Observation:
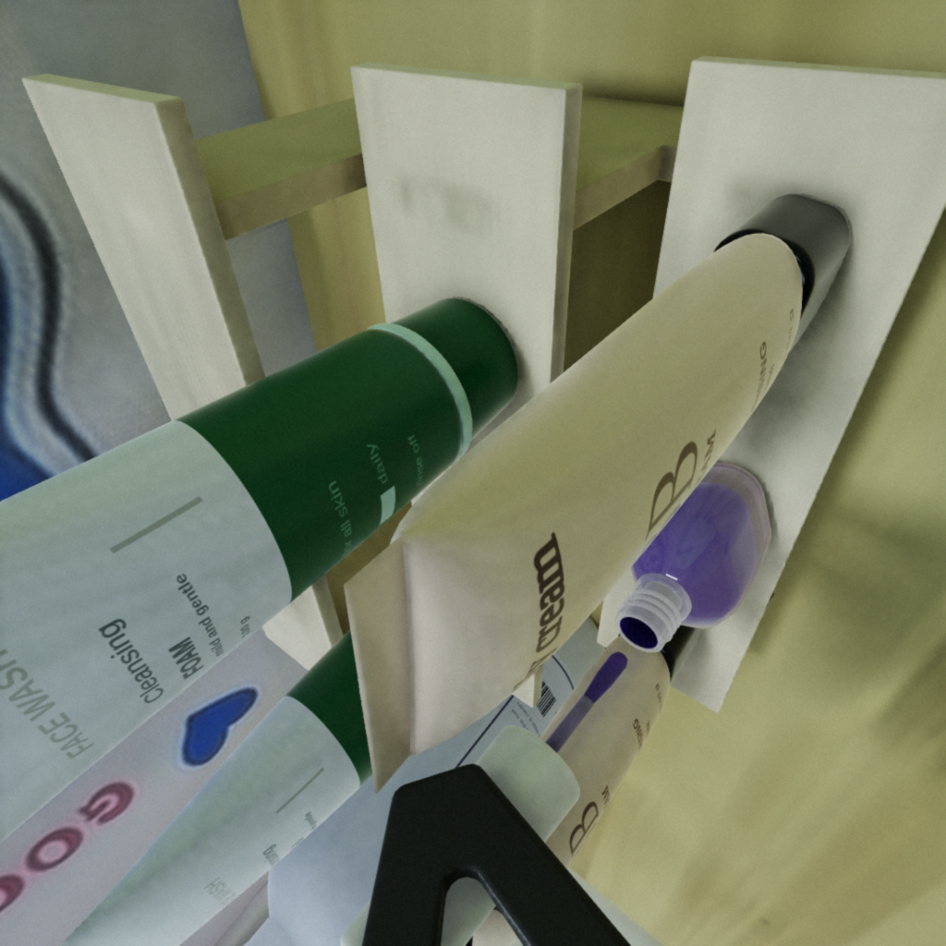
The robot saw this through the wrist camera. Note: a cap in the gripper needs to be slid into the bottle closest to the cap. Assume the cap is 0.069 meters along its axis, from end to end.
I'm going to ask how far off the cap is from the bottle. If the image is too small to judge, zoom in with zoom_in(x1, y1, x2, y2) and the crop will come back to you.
zoom_in(440, 490, 730, 780)
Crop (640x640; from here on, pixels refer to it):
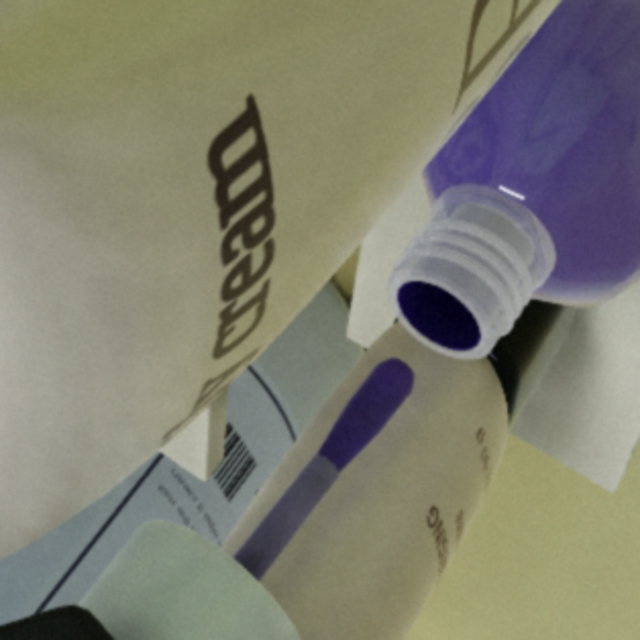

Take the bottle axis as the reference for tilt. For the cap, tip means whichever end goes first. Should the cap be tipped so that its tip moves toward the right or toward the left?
Its tip should move toward the left.

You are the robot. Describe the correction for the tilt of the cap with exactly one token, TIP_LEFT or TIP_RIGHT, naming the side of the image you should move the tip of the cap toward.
TIP_LEFT

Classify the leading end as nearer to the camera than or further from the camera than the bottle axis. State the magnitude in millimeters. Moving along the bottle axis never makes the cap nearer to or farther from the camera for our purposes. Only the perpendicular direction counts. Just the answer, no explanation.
nearer, 8 mm
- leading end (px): (401, 369)
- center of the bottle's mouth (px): (437, 316)
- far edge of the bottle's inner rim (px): (423, 337)
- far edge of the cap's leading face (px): (395, 378)
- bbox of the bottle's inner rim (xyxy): [397, 282, 478, 350]
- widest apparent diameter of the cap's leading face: 45 px
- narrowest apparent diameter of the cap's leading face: 22 px
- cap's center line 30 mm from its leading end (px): (204, 623)
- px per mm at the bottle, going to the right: 10.4
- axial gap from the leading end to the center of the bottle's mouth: 13 mm
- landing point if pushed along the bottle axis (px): (464, 277)
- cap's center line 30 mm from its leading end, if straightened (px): (219, 634)
